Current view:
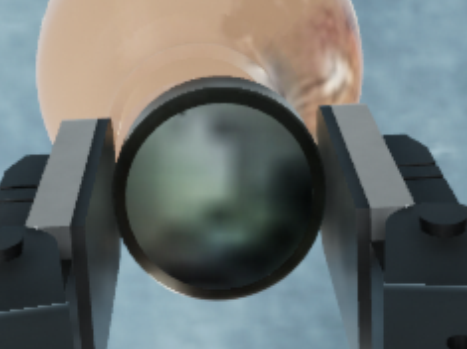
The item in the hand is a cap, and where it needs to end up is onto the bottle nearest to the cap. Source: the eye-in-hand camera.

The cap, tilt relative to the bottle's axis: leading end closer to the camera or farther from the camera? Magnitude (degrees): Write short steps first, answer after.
Leading end at (218, 173)
10 mm back along its center line: (217, 188)
If it were straight, that would be at (218, 201)
The difference has a component of 12.7 px closer to the camera
At about 6.62 px/mm, that's 12.7 / 6.62 = 1.9 mm
Its back end leans asin(1.9 / 10) = 11° that way, so its leading end points farther from the camera
=> 11 deg farther
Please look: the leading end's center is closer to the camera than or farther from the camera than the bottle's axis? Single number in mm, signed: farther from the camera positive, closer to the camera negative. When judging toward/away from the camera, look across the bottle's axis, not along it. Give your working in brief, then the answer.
Leading end at (218, 173), bottle at (197, 158)
Gap along the axis ≈ 8.0 mm
Pushed straight on, it lands at (217, 154)
Its miss has a component of 4.2 px closer to the camera
Scale that way ≈ 5.99 px/mm
Offset = 4.2 / 5.99 = 0.7 mm
=> -0.7
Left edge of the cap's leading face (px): (117, 173)
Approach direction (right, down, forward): [-0.01, -0.23, 0.97]
